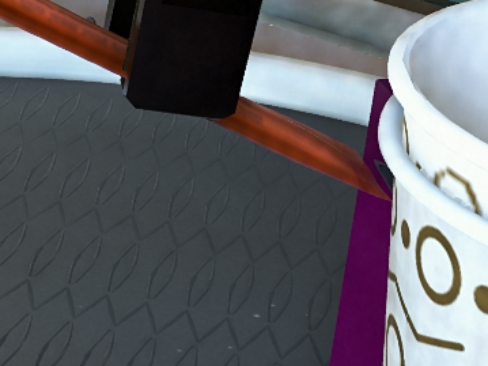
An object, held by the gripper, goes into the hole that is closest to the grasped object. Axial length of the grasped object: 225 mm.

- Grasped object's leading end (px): (372, 175)
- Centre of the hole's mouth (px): (404, 191)
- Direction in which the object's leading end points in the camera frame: [0.84, 0.38, 0.38]
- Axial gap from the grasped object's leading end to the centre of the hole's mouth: 5 mm
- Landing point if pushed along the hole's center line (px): (394, 175)
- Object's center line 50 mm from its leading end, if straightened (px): (134, 184)
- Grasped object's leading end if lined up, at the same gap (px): (382, 192)
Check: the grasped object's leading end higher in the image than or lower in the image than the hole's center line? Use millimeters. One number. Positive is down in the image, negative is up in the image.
-3
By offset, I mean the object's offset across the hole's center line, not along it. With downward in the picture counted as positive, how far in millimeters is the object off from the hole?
-3 mm
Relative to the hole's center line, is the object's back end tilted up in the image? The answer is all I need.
Yes
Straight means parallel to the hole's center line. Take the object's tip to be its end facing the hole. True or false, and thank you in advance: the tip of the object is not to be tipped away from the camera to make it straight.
True
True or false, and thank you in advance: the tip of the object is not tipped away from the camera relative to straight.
False
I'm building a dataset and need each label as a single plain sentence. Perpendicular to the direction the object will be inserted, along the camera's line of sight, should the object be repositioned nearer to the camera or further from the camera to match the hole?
It should be repositioned nearer to the camera.
